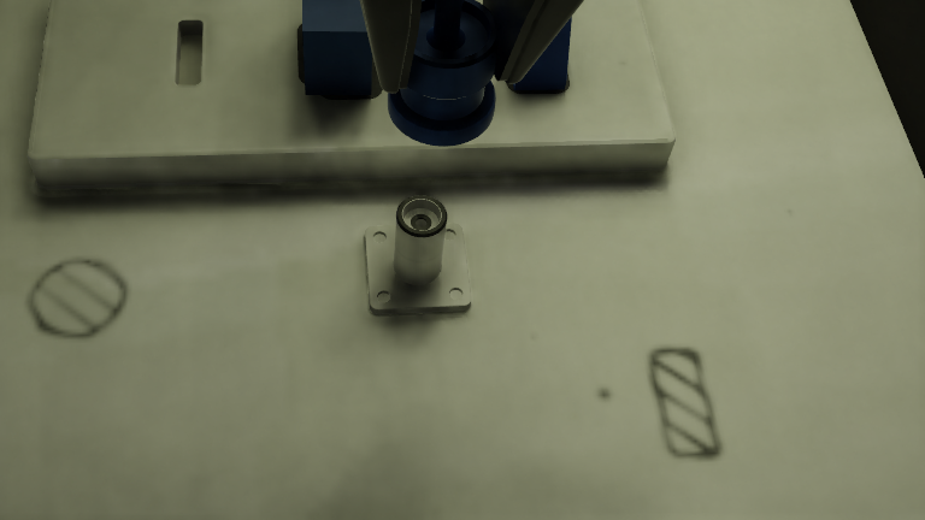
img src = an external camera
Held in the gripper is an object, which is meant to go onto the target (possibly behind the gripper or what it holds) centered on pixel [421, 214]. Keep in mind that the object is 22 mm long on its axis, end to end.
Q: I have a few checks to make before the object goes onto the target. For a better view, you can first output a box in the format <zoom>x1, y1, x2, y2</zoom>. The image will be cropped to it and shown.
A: <zoom>190, 0, 570, 380</zoom>
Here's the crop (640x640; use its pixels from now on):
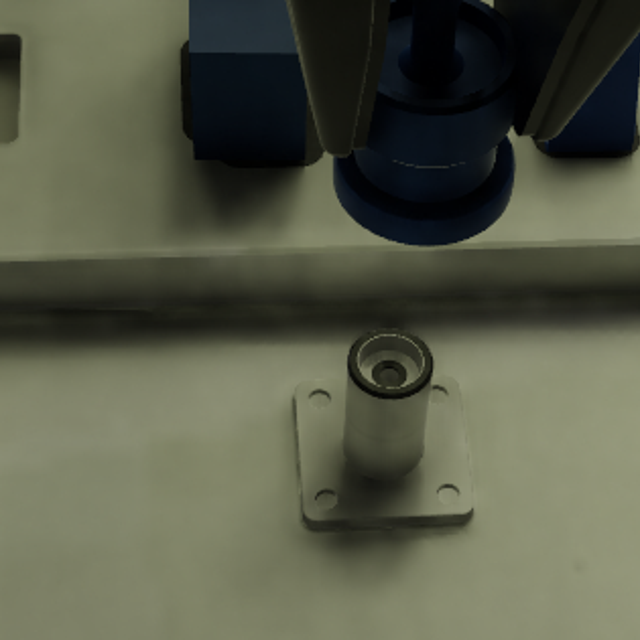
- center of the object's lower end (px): [422, 182]
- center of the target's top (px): [390, 360]
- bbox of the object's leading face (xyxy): [332, 118, 512, 250]
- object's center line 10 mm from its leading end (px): [429, 94]
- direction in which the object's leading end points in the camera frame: [-0.07, 0.56, 0.83]
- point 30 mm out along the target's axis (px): [409, 149]
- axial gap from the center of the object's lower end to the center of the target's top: 3.14 cm
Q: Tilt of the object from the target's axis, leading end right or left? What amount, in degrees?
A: 1° right
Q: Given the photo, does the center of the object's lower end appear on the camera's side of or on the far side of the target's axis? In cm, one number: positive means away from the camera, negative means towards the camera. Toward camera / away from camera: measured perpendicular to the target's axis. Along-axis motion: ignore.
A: -0.47
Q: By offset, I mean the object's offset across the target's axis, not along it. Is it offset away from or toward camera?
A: Toward
